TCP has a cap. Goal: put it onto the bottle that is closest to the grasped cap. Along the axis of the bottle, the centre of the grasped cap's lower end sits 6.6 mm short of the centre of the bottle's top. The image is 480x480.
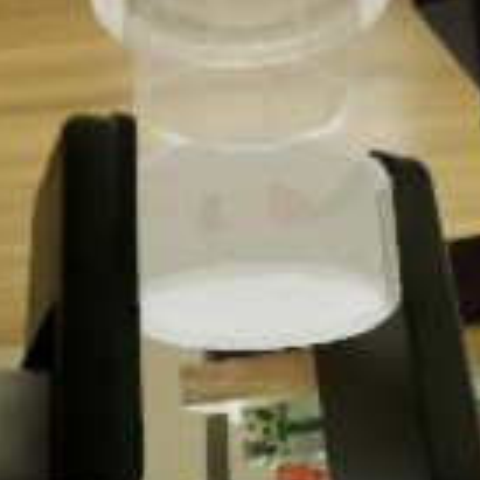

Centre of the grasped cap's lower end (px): (249, 190)
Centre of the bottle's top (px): (243, 107)
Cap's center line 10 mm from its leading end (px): (254, 282)
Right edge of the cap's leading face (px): (389, 185)
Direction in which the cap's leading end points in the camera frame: [-0.01, -0.89, 0.45]
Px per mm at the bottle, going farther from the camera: 4.1
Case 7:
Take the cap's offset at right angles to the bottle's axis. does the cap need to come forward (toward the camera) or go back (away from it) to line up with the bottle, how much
forward, 6.7 mm
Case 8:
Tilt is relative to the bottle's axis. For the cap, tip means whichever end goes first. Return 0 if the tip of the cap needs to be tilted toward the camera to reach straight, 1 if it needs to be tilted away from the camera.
0
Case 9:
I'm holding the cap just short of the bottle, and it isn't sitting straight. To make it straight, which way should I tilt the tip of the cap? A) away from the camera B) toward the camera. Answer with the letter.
B
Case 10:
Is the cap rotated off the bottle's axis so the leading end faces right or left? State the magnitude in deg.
0°
